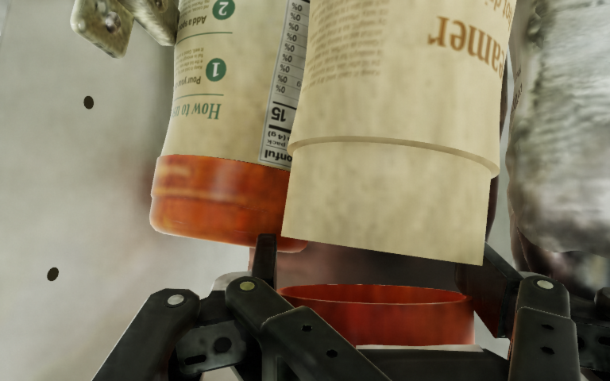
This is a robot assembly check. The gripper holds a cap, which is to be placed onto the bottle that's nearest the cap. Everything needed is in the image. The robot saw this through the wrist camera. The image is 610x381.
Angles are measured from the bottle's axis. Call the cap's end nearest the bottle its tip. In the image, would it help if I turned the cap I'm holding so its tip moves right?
Yes

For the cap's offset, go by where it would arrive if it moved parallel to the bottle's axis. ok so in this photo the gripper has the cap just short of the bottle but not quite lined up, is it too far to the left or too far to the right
too far to the left

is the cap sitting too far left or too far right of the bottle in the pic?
too far left
